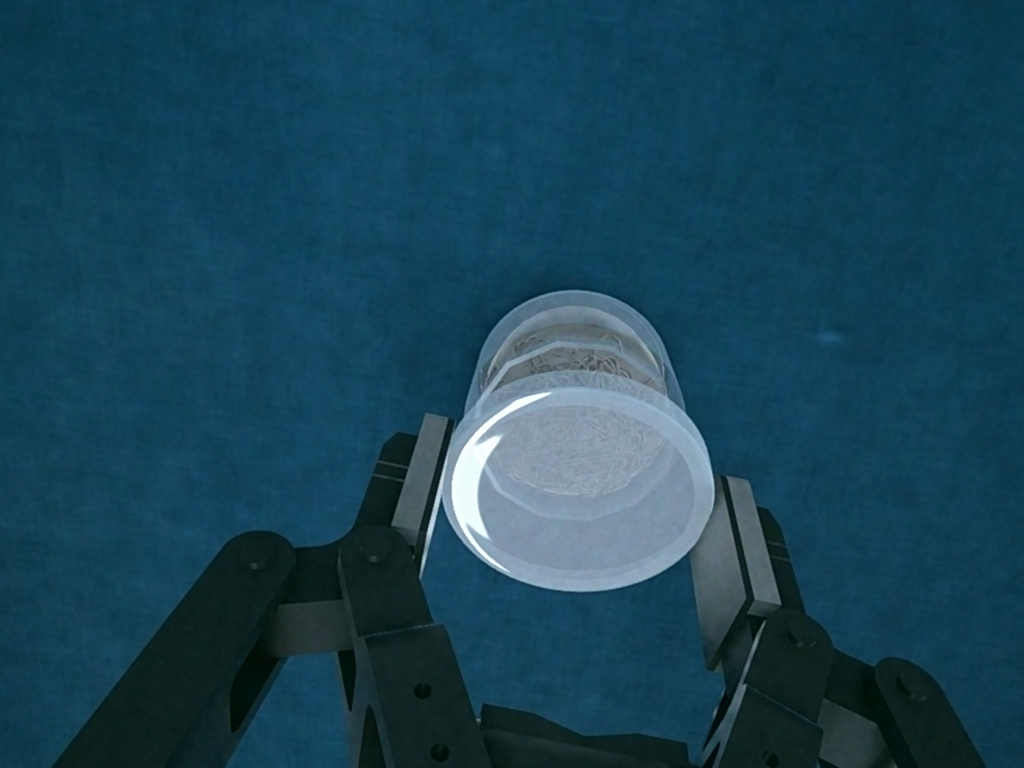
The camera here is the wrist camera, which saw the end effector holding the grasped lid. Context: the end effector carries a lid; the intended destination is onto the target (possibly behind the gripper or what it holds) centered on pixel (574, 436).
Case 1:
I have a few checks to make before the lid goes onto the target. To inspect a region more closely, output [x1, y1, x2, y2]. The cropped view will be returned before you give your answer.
[440, 248, 960, 768]
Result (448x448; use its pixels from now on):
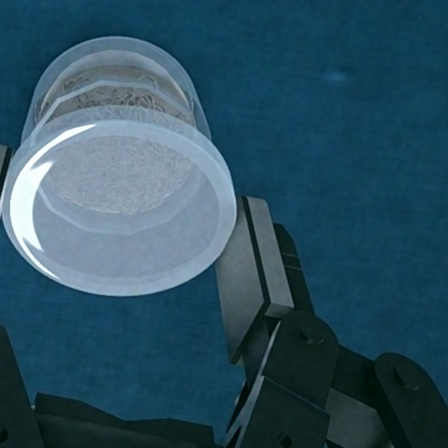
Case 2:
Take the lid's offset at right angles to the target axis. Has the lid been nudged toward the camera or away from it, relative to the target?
Toward it
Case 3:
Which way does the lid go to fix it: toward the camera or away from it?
Away from the camera, 2.6 mm.
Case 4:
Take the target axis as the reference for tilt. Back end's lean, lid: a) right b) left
b
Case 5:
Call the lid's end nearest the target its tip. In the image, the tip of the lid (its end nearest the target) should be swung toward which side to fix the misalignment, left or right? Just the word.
left
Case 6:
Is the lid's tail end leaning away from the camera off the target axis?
yes
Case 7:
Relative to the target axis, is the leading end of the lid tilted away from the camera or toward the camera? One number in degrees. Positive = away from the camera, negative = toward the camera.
-9
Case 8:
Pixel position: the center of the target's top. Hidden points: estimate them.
[115, 162]
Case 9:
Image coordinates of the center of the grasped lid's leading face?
[117, 199]
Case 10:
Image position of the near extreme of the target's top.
[113, 79]
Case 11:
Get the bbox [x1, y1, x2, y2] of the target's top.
[28, 80, 203, 234]
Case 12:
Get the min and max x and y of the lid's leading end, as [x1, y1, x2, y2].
[5, 105, 232, 277]
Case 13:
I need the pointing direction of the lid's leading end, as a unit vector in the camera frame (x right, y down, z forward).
[0.08, -0.56, 0.82]
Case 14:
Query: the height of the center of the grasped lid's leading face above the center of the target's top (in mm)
25.6 mm
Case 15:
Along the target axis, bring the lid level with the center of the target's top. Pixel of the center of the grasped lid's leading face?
[115, 154]
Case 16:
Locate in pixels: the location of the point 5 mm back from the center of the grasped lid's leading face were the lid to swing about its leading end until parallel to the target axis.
[117, 210]
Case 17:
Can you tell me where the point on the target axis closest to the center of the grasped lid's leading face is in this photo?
[117, 208]
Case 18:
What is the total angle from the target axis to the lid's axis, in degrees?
10°
